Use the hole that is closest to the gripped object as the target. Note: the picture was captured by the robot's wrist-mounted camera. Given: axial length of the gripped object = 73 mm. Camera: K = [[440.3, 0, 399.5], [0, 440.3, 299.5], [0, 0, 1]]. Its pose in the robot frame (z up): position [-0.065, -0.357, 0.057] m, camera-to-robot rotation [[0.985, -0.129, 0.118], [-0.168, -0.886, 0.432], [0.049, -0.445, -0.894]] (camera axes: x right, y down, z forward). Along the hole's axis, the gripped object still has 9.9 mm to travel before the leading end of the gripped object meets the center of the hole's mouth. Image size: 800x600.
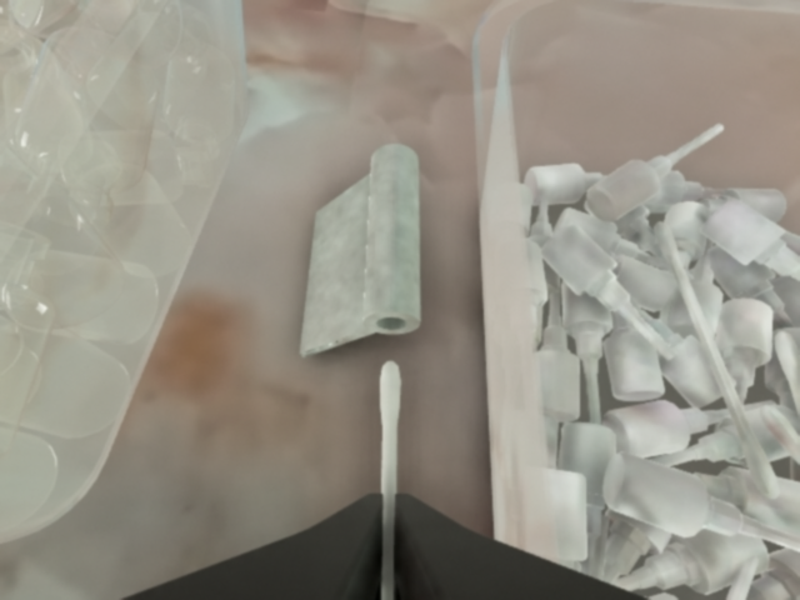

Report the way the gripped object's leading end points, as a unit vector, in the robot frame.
[0.17, 0.98, 0.13]
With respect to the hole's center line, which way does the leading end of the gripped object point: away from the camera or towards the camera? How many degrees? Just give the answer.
7.7° towards
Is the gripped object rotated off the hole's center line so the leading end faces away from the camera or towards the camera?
towards
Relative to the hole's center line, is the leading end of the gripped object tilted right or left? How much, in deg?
0.5° left
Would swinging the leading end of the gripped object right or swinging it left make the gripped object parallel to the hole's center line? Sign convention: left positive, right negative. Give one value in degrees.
-0.5
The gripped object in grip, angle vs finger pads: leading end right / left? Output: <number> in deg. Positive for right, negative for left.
-0.2
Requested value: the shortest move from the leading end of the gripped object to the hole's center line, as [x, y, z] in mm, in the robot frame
[0.2, 0.0, -3.4]
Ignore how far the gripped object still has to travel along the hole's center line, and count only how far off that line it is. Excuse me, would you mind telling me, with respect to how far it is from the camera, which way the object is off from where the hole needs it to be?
Too near the camera
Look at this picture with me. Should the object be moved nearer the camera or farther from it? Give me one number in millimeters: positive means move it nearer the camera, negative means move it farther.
-3 mm
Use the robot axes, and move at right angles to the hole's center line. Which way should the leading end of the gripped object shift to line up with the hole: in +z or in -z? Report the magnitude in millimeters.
3 mm -z
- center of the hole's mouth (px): (391, 323)
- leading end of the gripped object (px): (390, 361)
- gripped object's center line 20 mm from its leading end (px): (389, 465)
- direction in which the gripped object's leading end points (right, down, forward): [0.00, -0.95, 0.32]
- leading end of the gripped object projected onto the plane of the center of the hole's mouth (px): (391, 317)
